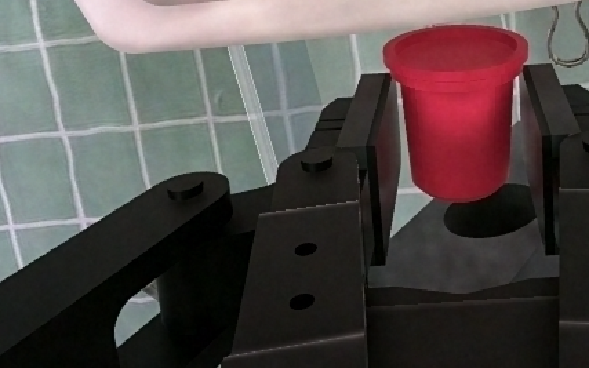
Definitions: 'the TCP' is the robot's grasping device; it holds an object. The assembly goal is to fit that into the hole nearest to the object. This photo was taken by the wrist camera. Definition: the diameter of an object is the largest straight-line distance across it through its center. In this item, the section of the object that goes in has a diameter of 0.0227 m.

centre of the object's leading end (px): [460, 181]
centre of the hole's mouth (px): [493, 209]
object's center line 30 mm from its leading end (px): [455, 47]
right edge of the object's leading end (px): [506, 178]
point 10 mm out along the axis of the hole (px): [485, 170]
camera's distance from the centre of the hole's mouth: 18.1 cm
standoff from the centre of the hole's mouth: 15.2 mm
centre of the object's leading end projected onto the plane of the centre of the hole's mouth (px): [474, 245]

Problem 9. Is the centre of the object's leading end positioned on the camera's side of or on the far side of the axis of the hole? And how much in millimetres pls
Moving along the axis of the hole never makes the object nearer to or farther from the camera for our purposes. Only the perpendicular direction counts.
camera's side, 13.6 mm

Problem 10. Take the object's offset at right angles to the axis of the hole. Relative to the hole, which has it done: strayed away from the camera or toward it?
toward

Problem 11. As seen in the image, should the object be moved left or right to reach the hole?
Right

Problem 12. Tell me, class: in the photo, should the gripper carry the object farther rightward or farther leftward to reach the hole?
It should carry it farther rightward.

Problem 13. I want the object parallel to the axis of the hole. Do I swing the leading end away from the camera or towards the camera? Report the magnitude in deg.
towards, 3°

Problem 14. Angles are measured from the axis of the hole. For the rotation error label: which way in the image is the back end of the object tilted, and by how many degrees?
Right, 9°

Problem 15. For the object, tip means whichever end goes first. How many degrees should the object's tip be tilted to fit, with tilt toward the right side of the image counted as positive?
9°
